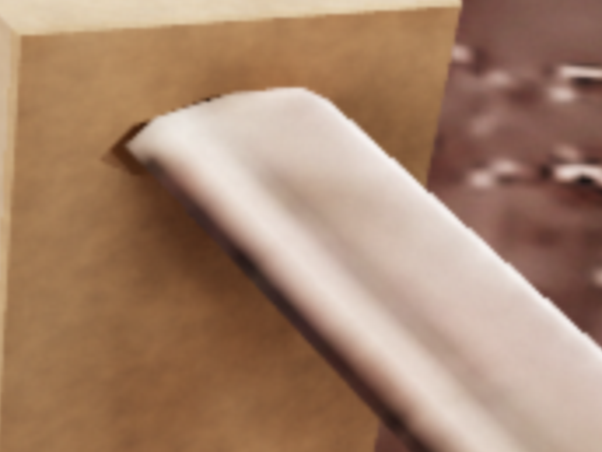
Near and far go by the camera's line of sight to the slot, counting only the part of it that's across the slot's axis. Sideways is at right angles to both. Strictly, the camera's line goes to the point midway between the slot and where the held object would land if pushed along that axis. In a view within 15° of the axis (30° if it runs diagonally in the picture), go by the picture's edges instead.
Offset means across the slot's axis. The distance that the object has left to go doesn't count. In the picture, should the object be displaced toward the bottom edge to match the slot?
Yes
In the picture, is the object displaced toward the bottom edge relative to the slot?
No
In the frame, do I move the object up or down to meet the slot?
down
